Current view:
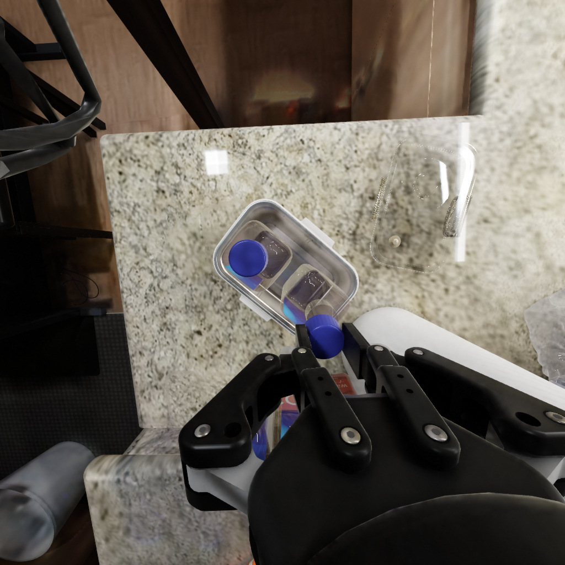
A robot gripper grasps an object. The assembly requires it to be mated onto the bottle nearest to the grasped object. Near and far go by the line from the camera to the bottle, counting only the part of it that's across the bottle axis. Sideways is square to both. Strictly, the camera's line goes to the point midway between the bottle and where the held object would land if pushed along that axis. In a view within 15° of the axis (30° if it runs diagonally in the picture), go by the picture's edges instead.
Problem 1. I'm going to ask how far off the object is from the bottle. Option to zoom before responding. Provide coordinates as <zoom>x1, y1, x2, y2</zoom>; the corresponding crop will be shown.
<zoom>260, 280, 360, 380</zoom>
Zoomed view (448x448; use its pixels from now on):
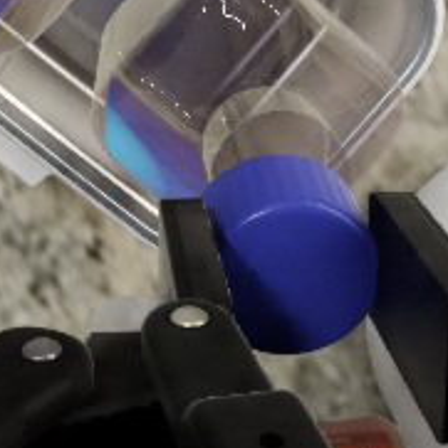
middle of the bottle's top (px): (280, 178)
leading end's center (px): (274, 230)
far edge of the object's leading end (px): (305, 297)
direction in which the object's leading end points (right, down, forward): [-0.02, -0.31, 0.95]
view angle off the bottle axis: 19.6°
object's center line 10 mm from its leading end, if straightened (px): (283, 251)
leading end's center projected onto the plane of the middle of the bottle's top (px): (270, 221)

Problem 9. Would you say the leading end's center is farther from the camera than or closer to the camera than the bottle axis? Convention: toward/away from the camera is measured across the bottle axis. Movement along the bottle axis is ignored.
farther

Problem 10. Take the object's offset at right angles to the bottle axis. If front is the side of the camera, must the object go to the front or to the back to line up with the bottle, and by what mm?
To the front, 7.0 mm.

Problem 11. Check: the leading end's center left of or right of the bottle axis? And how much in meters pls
0.0049 m left

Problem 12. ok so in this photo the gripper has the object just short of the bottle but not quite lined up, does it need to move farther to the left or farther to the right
farther to the right

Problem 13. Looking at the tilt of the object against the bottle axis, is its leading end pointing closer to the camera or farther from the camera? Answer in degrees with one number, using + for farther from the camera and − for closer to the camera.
-10.0

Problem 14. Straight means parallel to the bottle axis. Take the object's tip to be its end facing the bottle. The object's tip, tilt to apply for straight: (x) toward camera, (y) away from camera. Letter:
y
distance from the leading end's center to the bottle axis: 0.0085 m
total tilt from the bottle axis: 10.1°
